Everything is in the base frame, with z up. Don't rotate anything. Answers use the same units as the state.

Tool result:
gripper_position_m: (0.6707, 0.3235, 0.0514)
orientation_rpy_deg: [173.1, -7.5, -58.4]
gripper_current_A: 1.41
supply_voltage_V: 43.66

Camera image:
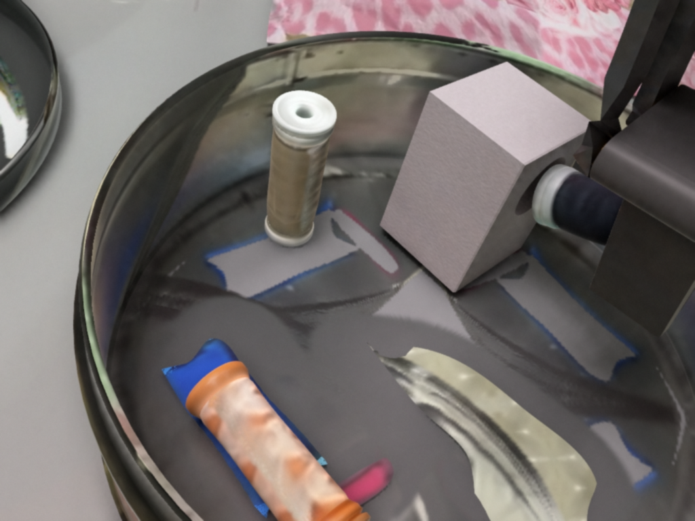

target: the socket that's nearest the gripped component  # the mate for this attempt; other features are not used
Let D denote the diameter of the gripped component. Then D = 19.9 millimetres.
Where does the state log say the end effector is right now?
(0.6707, 0.3235, 0.0514)
